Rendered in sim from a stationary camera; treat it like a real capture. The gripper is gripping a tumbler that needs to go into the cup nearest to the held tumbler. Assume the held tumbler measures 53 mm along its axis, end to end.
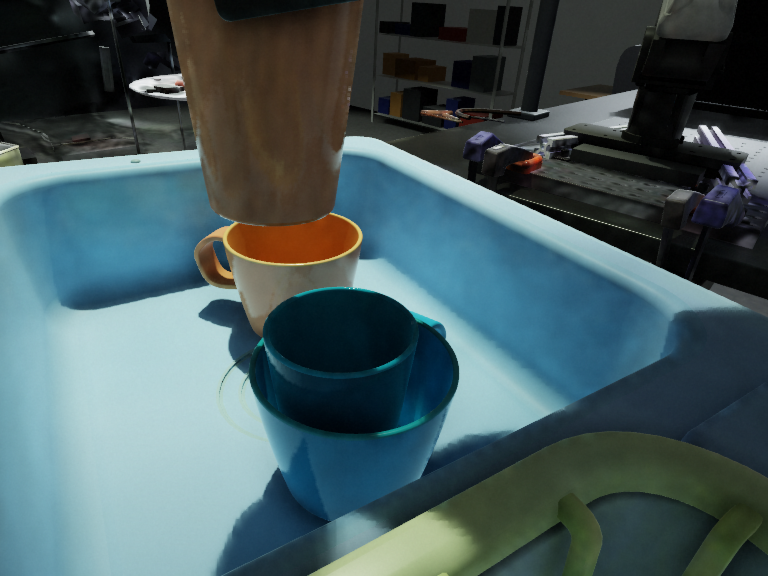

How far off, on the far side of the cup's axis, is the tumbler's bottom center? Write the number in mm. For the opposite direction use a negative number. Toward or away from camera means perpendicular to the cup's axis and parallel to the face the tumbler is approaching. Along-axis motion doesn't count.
11.6

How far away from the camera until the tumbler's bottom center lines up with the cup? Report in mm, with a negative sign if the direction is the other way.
-11.6

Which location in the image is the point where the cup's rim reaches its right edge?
[412, 322]

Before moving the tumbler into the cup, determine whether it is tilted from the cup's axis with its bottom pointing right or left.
left

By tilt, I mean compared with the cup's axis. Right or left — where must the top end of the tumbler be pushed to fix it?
It must be pushed to the left.

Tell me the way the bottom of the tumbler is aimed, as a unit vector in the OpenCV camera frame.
[-0.08, 0.88, 0.47]

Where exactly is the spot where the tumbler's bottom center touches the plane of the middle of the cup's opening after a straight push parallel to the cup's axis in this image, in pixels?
[279, 303]

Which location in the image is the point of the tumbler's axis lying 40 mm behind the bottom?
[268, 25]

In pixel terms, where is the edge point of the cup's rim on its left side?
[267, 327]

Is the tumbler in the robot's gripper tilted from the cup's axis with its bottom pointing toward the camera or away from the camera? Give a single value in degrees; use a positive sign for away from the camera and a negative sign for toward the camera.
-2

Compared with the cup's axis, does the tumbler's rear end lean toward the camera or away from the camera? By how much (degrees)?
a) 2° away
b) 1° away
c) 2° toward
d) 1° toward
a

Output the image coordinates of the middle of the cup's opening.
[341, 325]

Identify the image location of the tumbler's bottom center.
[273, 206]

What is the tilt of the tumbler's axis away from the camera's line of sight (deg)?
71°

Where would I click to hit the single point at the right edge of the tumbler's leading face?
[334, 207]

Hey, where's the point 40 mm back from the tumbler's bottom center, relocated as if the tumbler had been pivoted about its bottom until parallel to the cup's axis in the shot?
[262, 25]

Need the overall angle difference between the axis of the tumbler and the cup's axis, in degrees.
2°
